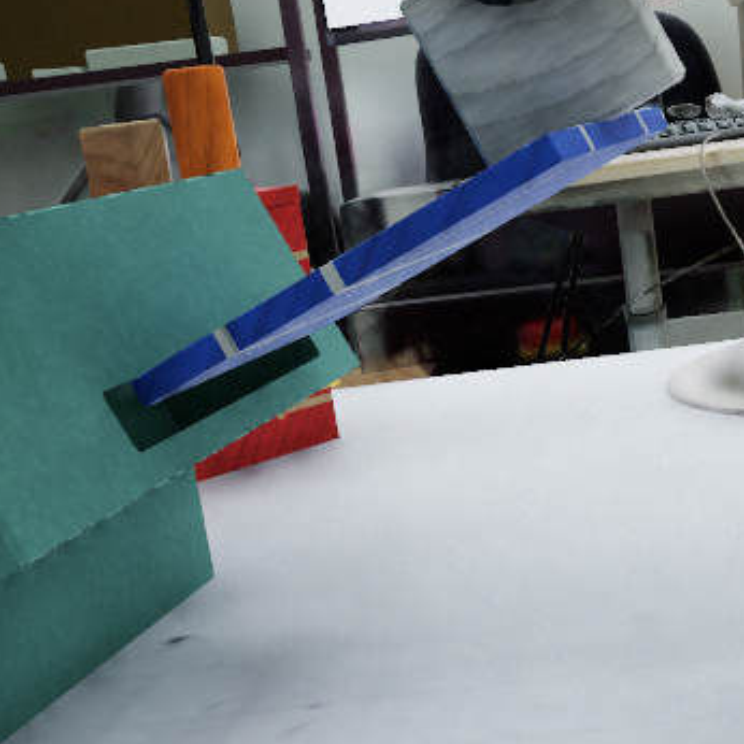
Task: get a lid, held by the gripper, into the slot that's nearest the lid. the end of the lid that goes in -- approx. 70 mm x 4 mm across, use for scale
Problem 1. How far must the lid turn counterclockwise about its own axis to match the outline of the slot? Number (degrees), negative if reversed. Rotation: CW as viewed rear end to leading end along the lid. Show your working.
Across its leading end, its midline runs from [230, 341] to [243, 363]
Matched to the slot, that would run from [229, 341] to [243, 363]
So it's rolled about 1° clockwise
Answer: 1
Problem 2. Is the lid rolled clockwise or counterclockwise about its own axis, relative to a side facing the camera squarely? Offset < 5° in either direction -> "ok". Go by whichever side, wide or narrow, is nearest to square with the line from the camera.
ok
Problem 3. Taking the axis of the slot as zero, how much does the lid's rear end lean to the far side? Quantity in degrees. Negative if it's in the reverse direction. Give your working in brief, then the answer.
If it were straight, the lid would be seen about 67° from end-on
It's seen about 64° from end-on
Its rear end leans 67 - 64 = 3° to the near side, so its leading end points to the far side
Answer: -3
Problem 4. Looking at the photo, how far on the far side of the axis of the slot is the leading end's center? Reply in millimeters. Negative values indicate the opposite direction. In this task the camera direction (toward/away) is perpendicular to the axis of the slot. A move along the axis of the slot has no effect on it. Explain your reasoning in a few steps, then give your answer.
Leading end at [236, 352], slot at [225, 371]
Gap along the axis ≈ 3.5 mm
Pushed straight in, it lands at [218, 363]
Its miss has a component of 1.5 px to the near side
Scale that way ≈ 2.71 px/mm
Offset = 1.5 / 2.71 = 0.6 mm
Answer: -0.6
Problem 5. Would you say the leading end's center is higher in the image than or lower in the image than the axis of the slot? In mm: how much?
higher, 1.6 mm
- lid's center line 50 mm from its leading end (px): [511, 191]
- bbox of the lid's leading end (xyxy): [126, 307, 324, 409]
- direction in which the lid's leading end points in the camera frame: [-0.85, 0.44, 0.29]
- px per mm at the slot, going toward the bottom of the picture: 6.7
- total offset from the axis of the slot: 1.7 mm
